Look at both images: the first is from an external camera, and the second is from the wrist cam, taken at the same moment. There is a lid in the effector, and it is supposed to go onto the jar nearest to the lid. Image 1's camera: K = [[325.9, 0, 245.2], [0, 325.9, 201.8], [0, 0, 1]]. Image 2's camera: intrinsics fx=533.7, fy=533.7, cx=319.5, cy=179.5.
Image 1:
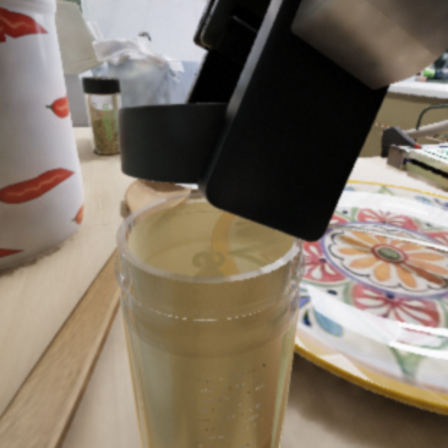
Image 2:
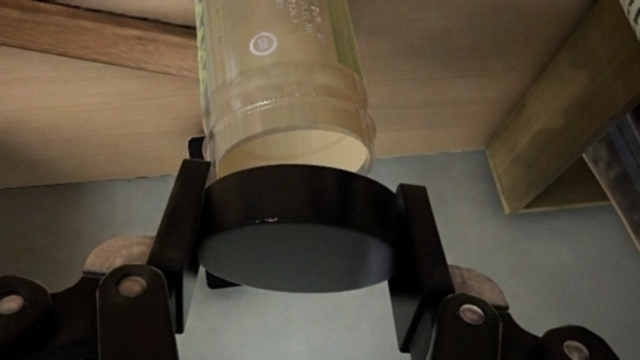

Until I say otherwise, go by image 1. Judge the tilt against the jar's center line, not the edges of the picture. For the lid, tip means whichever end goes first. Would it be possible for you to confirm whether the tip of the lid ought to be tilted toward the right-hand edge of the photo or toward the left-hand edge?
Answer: It ought to be tilted toward the left-hand edge.

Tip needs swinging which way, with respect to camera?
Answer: Away from the camera.

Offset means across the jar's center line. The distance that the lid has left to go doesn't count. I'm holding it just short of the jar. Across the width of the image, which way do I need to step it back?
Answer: To the left.

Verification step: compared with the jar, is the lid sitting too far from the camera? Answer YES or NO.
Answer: YES

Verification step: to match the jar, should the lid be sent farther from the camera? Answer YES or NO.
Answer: NO
